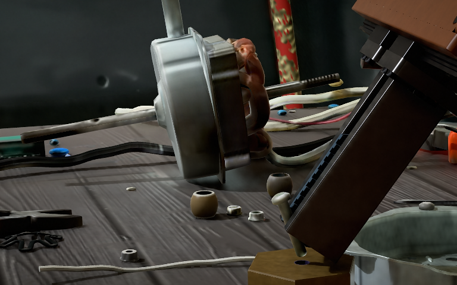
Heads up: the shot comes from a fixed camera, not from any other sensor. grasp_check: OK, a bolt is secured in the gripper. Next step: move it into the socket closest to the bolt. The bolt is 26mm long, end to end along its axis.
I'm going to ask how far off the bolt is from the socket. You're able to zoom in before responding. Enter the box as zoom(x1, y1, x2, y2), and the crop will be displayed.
zoom(240, 175, 350, 285)
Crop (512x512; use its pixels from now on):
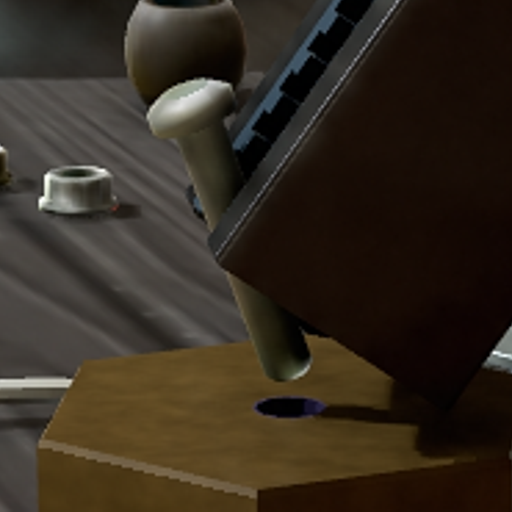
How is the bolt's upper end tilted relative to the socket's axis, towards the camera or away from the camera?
Towards
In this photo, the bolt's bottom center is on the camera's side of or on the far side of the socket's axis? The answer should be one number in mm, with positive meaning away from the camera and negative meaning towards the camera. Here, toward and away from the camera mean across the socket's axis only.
-0.4
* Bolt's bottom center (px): (291,373)
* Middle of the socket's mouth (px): (289,407)
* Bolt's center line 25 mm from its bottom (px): (188,101)
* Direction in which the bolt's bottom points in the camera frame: [0.35, 0.91, 0.21]
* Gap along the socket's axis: 3.0 mm
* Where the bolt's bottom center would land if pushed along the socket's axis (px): (291,408)
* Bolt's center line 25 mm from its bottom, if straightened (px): (289,80)
